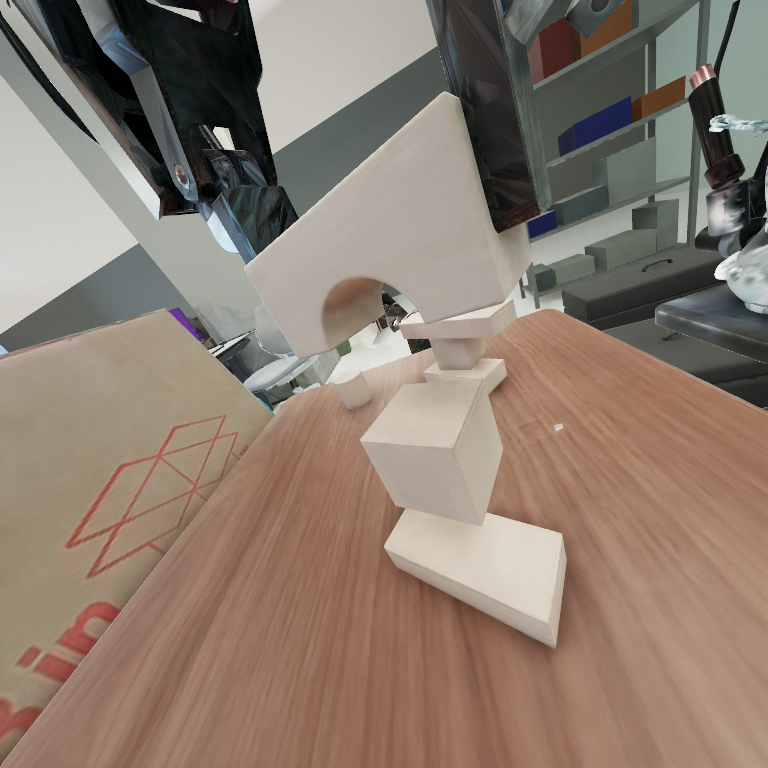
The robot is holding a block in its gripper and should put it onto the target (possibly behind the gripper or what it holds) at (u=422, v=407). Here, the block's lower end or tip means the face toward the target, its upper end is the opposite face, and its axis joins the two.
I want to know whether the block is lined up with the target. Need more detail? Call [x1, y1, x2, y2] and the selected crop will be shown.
[200, 180, 640, 620]
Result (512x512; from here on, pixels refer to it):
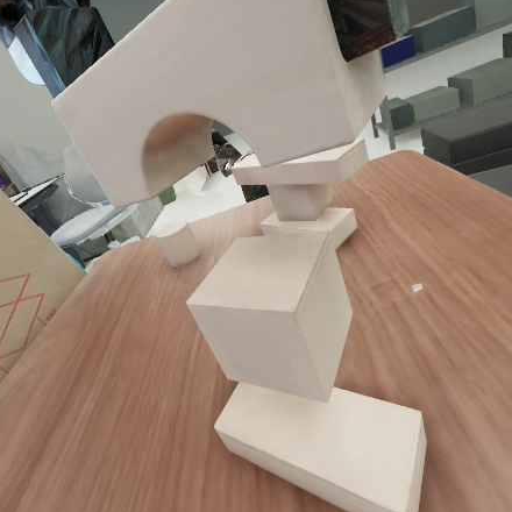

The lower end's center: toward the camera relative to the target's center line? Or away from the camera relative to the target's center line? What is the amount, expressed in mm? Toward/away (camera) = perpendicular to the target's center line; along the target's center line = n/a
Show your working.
Lower end at (232, 160), target at (258, 265)
Gap along the axis ≈ 26.1 mm
Pushed straight on, it lands at (267, 253)
Its miss has a component of 7.7 px away from the camera
Scale that way ≈ 1.97 px/mm
Offset = 7.7 / 1.97 = 3.9 mm
Final answer: 3.9 mm away

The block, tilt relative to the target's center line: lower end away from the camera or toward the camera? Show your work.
If it were straight, the block would be seen about 78° from end-on
It's seen about 81° from end-on
Its upper end leans 81 - 78 = 3° away from the camera, so its lower end points toward the camera
Final answer: toward

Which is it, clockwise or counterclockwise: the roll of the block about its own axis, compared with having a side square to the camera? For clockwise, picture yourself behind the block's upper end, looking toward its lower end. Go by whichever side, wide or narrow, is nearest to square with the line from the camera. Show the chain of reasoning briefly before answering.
Across its lower end, its midline runs from (150, 187) to (375, 115)
Square to the camera, that would run from (117, 213) to (362, 102)
So it's rolled about 35° clockwise
Final answer: clockwise

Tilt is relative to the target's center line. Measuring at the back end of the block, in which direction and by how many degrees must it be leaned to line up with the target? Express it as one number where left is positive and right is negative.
-2°

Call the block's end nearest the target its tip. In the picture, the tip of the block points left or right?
right

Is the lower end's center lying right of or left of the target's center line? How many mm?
3.4 mm right

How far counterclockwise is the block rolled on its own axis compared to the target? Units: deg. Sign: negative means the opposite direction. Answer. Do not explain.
-2

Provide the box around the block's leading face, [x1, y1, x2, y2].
[113, 95, 388, 210]

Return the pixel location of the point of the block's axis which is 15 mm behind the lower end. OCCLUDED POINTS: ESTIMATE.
(205, 96)
